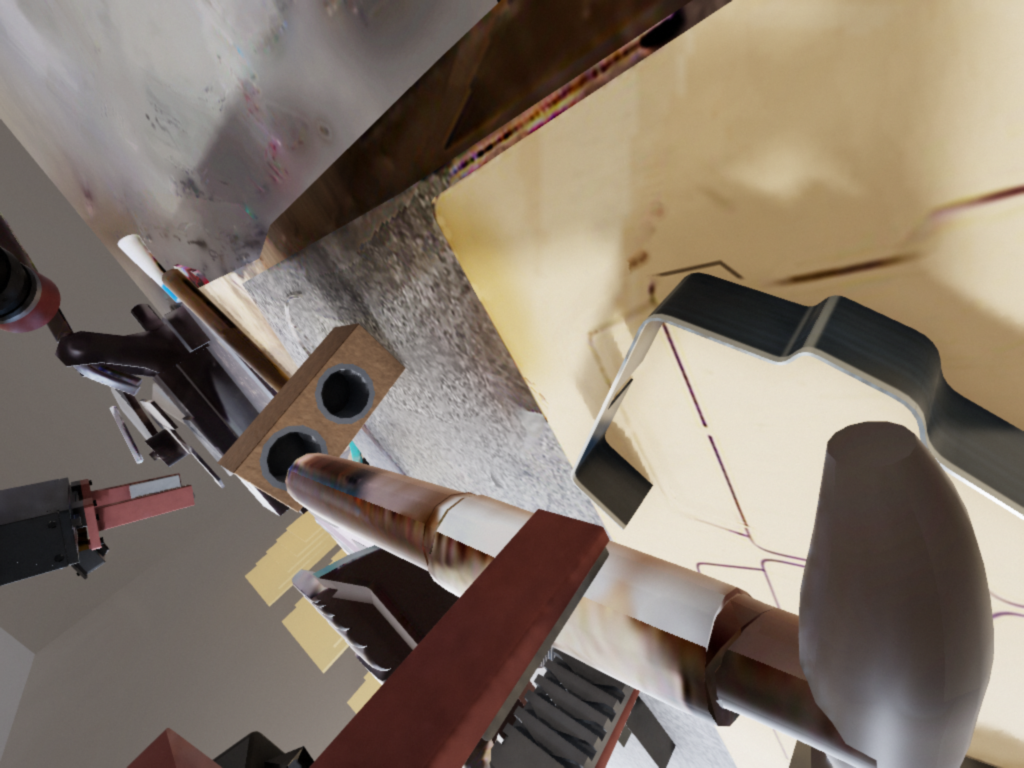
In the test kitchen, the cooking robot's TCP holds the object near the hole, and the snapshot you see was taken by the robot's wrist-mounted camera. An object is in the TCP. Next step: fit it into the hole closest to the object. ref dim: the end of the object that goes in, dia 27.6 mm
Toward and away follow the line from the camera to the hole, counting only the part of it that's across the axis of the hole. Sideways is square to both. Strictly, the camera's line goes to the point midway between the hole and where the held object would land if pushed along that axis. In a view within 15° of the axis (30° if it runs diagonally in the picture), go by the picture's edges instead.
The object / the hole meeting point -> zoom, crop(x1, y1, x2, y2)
crop(210, 400, 410, 600)
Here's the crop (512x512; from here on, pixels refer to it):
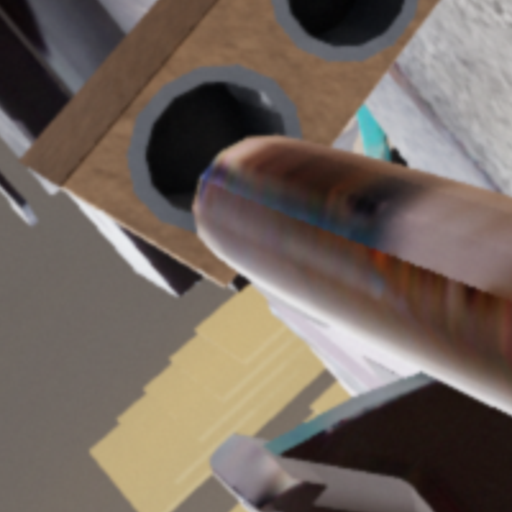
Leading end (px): (259, 199)
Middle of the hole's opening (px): (218, 148)
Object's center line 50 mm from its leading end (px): (367, 244)
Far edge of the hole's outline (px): (279, 174)
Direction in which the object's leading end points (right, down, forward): [-0.67, -0.01, 0.74]
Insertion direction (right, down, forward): [-0.67, -0.02, 0.74]
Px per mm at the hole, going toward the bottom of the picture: 4.9
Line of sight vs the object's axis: 22 deg
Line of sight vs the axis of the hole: 20 deg
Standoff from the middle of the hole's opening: 27.4 mm
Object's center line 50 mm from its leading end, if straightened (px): (368, 247)
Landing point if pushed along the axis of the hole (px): (213, 178)
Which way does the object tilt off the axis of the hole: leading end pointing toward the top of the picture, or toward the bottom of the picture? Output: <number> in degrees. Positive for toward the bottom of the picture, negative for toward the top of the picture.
0
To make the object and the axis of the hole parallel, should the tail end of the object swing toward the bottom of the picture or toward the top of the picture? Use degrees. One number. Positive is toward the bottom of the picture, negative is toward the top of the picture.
0
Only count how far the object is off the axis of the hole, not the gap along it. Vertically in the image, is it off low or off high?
Low
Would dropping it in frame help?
No
